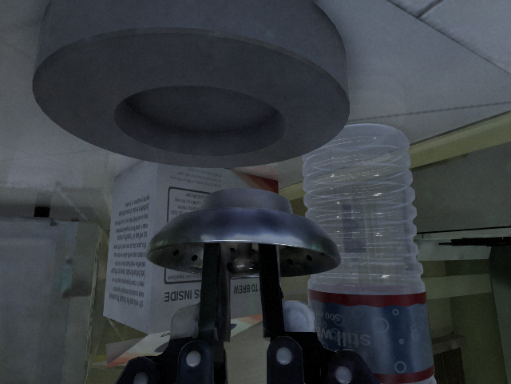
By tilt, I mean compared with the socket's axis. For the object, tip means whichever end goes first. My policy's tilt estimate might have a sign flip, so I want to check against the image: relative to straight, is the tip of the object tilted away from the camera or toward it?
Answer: The tip is tilted away from the camera.
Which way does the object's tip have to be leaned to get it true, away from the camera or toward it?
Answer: Toward
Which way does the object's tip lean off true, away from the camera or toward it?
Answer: Away
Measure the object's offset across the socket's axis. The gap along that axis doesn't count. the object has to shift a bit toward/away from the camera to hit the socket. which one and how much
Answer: toward, 7.5 mm
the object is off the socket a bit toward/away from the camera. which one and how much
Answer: away, 7.5 mm
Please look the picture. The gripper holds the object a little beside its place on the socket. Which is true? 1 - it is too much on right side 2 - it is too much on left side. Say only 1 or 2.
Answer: 1
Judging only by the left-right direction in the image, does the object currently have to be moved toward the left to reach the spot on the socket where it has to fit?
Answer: Yes
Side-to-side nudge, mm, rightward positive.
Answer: -19.4 mm
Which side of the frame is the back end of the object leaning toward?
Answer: Left
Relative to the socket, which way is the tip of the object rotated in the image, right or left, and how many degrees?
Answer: Right, 3 degrees
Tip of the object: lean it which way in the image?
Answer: Left
